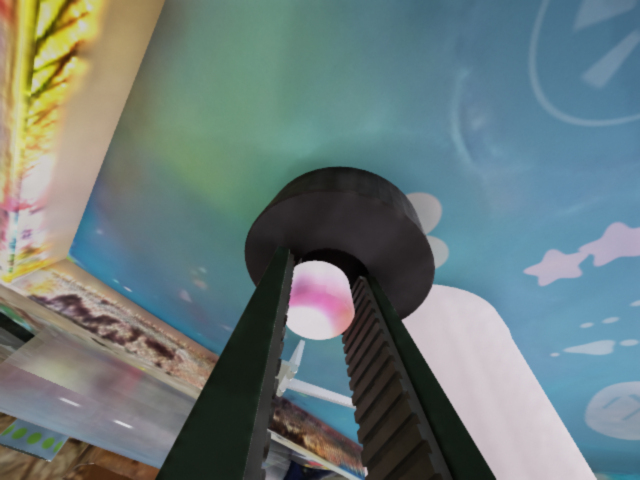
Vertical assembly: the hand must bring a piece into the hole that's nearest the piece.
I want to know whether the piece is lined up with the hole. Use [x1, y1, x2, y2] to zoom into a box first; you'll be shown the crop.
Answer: [230, 200, 430, 400]
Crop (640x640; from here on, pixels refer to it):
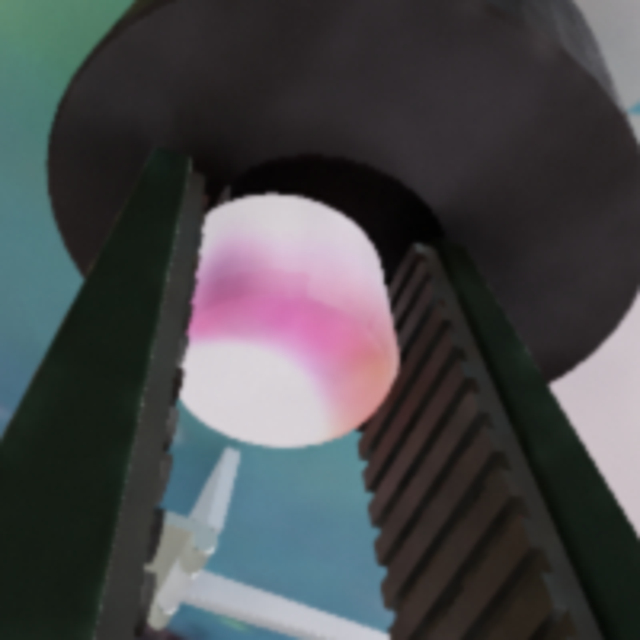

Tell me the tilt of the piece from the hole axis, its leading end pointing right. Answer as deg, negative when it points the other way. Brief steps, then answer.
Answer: Leading end at (279, 280)
10 mm back along its center line: (278, 337)
If it were straight, that would be at (263, 342)
The difference has a component of 13.8 px right
At about 8.43 px/mm, that's 13.8 / 8.43 = 1.6 mm
Its rear end leans asin(1.6 / 10) = 9° that way, so its leading end points left
So: -9

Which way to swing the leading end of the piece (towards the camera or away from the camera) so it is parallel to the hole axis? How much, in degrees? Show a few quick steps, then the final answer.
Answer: Leading end at (279, 280)
10 mm back along its center line: (278, 337)
If it were straight, that would be at (263, 342)
The difference has a component of 6.9 px towards the camera
At about 5.29 px/mm, that's 6.9 / 5.29 = 1.3 mm
Its rear end leans asin(1.3 / 10) = 7° that way, so its leading end points away from the camera
So: 7° towards
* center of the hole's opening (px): (328, 250)
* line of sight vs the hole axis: 45°
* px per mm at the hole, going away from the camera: 5.2
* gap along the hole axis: 6.5 mm
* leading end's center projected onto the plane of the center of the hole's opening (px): (288, 245)
